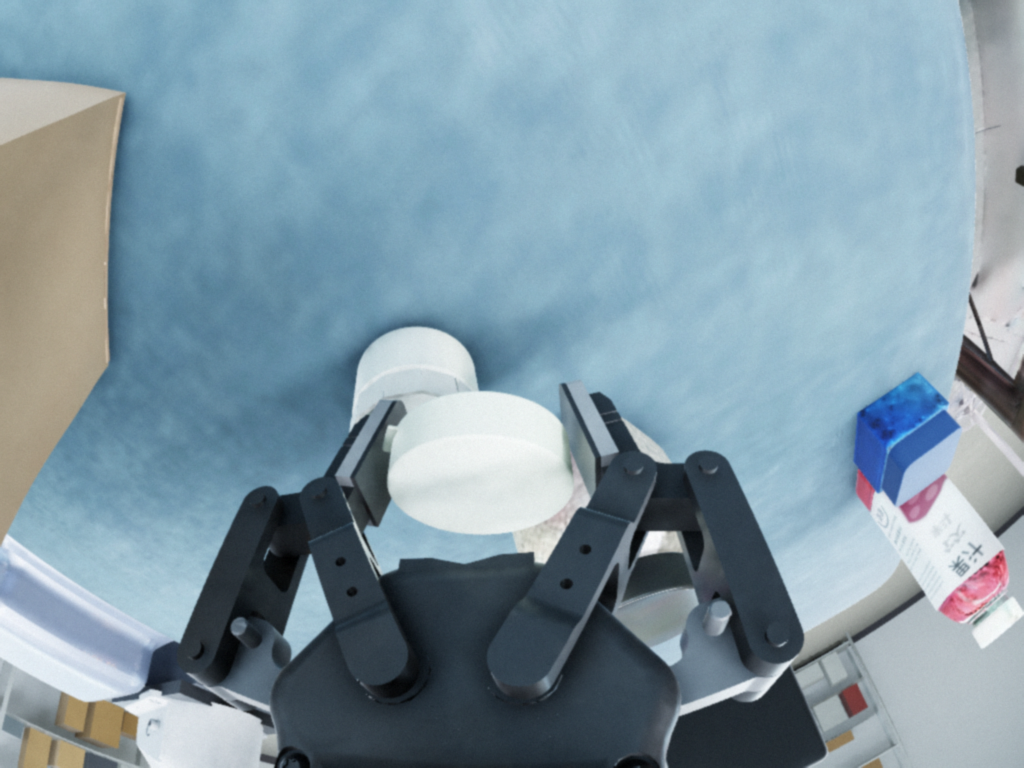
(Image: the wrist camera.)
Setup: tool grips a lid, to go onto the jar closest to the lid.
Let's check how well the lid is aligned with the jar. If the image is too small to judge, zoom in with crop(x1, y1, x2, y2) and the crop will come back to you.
crop(240, 110, 730, 600)
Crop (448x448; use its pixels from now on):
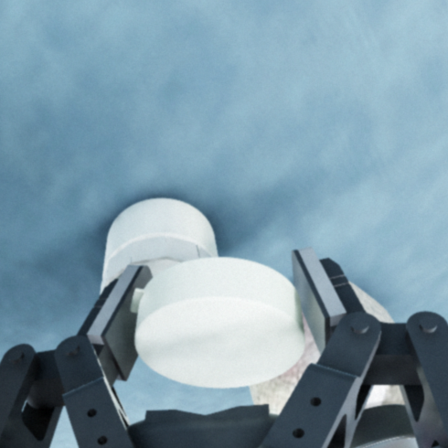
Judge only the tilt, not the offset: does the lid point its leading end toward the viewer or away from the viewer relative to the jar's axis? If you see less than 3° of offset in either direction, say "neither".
Toward
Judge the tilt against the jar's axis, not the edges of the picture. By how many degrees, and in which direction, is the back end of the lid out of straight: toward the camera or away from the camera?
9°, away from the camera
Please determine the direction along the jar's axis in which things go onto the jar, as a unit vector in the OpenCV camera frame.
[-0.17, -0.60, 0.78]
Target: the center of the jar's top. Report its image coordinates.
(163, 307)
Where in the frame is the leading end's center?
(220, 310)
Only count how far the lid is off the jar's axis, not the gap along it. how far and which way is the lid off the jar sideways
20.7 mm right
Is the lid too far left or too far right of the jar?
right
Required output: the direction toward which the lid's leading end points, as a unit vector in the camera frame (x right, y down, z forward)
[-0.03, -0.72, 0.69]
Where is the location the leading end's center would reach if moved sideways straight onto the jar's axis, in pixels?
(165, 356)
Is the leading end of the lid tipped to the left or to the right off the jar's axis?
Right
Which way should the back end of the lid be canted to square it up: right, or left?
It should be canted right.
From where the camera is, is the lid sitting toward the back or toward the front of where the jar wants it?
front
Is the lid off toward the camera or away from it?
toward
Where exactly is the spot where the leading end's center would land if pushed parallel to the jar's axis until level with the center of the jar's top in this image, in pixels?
(212, 261)
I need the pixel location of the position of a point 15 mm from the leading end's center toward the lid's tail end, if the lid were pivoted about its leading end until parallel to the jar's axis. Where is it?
(226, 343)
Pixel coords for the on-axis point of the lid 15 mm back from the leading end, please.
(219, 348)
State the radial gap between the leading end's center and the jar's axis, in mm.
29.7 mm
